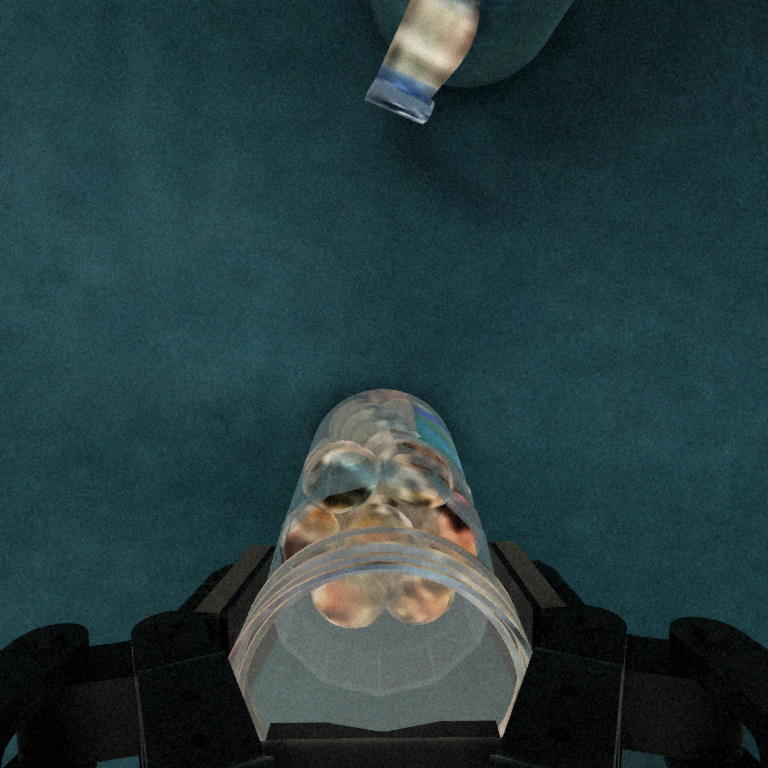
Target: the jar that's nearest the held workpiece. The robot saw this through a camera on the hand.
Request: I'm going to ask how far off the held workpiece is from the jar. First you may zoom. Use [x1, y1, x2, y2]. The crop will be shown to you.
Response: [180, 308, 640, 768]
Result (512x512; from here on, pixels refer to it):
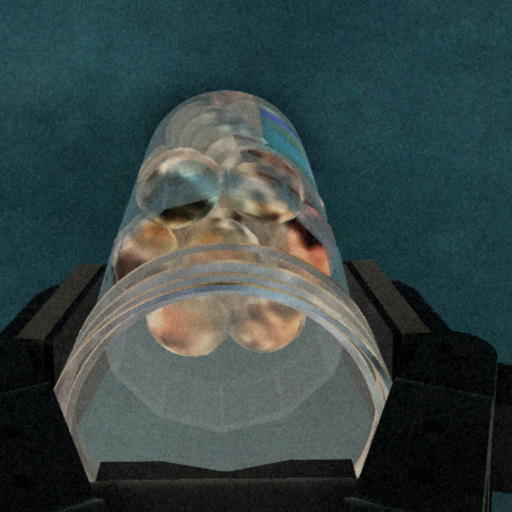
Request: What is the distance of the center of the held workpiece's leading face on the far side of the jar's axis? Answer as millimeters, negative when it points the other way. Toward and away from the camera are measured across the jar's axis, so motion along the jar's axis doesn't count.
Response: 8.9
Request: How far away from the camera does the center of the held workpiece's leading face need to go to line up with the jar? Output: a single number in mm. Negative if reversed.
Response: -8.9
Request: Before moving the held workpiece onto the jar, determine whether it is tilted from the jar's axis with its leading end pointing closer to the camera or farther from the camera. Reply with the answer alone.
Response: farther
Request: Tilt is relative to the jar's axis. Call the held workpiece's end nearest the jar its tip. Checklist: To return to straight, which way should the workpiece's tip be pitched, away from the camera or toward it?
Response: The tip should be pitched 1.8° toward the camera.
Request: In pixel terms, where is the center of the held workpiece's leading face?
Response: (225, 394)
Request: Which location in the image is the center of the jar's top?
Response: (224, 312)
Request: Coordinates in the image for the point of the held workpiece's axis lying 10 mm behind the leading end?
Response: (227, 429)
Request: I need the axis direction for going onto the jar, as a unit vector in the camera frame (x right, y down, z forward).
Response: [-0.03, -0.13, 0.99]
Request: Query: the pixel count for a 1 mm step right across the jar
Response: 5.3
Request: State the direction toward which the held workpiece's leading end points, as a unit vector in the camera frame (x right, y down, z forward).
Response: [-0.02, -0.10, 0.99]
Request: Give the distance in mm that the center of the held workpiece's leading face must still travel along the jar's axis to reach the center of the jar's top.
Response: 12.3 mm
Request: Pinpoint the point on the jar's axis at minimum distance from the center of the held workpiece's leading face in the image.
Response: (226, 346)
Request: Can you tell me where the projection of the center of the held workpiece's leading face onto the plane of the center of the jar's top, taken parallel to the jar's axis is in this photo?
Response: (224, 356)
